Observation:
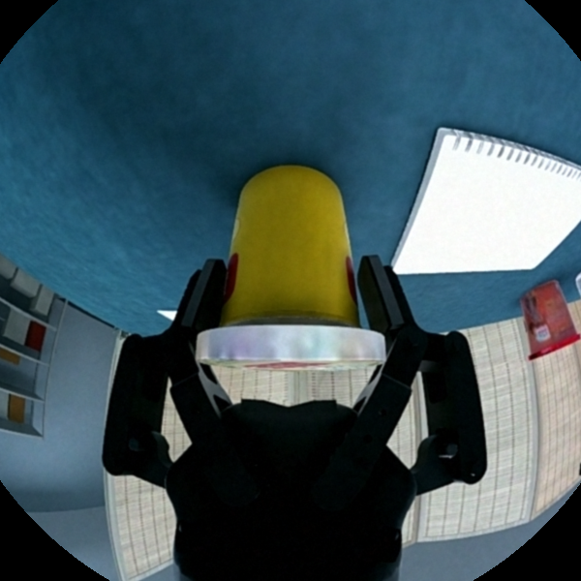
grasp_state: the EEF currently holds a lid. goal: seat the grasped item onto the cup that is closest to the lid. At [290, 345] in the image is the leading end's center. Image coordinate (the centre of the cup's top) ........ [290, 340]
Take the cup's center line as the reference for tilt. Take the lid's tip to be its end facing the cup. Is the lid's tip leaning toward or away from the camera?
It's leaning toward the camera.
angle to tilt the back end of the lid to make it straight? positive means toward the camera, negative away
+5°
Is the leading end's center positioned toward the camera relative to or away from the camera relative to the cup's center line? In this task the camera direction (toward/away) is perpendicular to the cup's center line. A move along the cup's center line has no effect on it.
toward
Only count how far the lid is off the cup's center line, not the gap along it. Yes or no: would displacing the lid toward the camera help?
No
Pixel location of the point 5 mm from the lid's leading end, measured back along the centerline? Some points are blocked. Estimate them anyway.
[290, 357]
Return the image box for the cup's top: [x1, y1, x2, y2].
[217, 316, 362, 353]
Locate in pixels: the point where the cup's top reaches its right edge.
[360, 338]
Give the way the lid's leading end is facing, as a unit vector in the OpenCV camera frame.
[0.01, -0.90, 0.43]
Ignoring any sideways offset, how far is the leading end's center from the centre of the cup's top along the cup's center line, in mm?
6.7 mm
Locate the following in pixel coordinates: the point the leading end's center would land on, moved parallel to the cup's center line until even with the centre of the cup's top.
[290, 328]
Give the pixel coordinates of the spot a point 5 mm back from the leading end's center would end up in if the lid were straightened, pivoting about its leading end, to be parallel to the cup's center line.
[290, 357]
